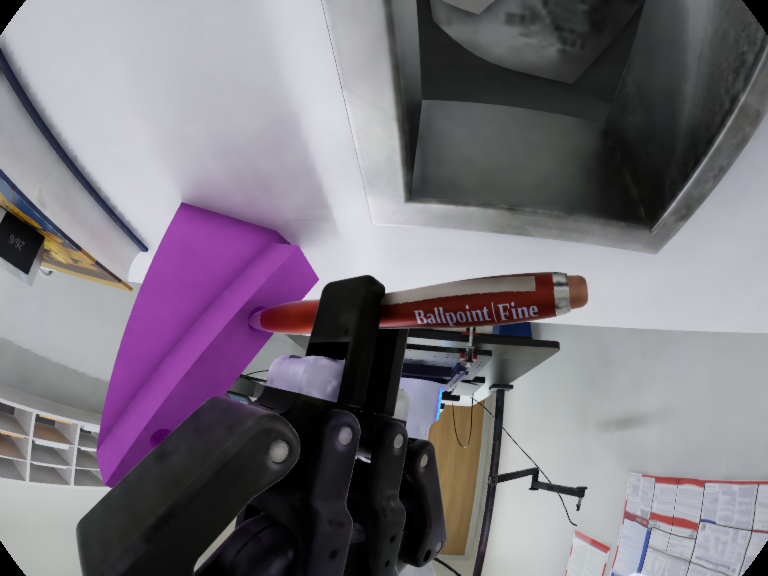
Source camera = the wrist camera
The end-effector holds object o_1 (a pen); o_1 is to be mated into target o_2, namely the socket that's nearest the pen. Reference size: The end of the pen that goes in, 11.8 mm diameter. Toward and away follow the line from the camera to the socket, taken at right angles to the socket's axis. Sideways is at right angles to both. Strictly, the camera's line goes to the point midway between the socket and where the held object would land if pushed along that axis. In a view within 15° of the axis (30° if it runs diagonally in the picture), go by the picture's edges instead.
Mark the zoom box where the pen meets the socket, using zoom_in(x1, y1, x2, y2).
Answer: zoom_in(210, 280, 330, 400)
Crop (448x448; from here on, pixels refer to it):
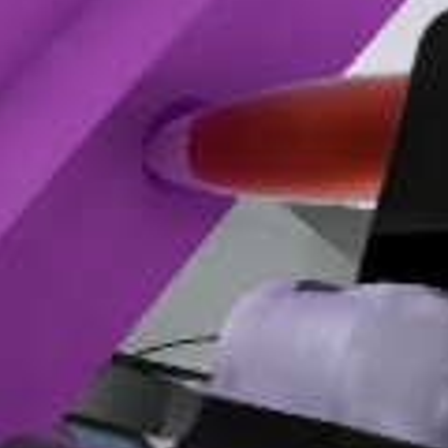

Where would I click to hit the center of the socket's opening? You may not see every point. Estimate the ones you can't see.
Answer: [186, 149]

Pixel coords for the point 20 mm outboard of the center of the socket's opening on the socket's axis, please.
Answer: [273, 187]

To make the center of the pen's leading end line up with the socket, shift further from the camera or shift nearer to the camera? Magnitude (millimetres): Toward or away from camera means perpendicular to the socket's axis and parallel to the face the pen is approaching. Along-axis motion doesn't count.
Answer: Further, 6 mm

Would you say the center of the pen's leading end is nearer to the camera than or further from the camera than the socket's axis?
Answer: Nearer

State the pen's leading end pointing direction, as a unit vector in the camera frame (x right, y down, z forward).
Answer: [-0.82, 0.11, 0.56]

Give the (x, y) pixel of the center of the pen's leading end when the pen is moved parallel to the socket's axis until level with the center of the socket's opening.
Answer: [147, 150]

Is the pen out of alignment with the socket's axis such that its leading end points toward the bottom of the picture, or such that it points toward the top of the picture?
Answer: Down

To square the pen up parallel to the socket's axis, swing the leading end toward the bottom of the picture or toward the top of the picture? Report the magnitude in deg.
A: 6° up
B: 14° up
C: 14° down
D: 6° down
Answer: B

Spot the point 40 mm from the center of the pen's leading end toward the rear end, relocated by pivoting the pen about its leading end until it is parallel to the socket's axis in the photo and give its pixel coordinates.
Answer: [346, 242]

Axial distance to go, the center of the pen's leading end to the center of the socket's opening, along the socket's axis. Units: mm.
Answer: 2 mm

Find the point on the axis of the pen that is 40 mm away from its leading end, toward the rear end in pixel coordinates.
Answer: [357, 141]
